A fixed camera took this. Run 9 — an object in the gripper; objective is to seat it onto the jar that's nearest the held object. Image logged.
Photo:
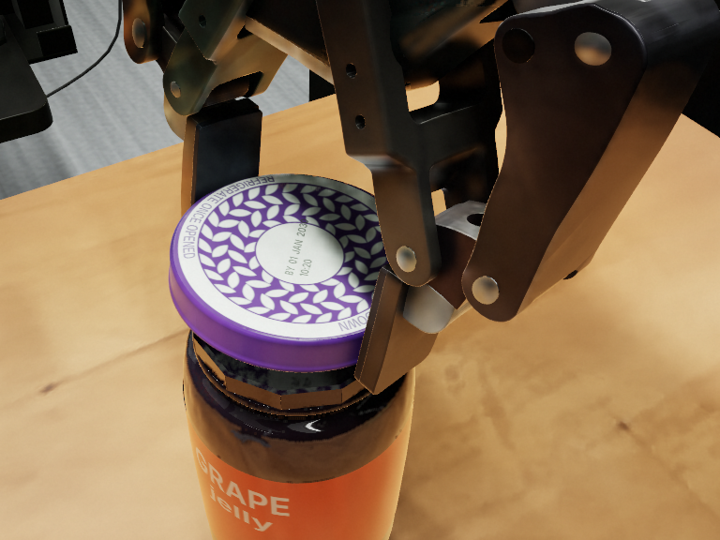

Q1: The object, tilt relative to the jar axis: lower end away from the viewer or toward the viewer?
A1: toward

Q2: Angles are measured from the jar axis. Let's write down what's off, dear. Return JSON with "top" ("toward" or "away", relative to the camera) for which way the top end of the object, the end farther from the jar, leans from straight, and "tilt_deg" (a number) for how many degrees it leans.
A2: {"top": "away", "tilt_deg": 3.2}

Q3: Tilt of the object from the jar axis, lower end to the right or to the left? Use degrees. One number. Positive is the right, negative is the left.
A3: -4.7

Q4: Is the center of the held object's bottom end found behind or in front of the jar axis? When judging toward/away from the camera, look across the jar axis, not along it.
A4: in front

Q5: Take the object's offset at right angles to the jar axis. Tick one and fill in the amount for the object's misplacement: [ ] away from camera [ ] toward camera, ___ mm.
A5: Toward camera, 1 mm
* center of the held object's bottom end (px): [298, 275]
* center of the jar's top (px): [299, 305]
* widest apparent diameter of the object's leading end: 254 px
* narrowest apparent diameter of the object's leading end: 173 px
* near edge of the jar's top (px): [301, 395]
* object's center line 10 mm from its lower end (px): [300, 247]
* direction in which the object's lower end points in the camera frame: [-0.13, 0.73, 0.67]
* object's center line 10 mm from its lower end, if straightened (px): [297, 249]
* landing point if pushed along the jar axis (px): [298, 308]
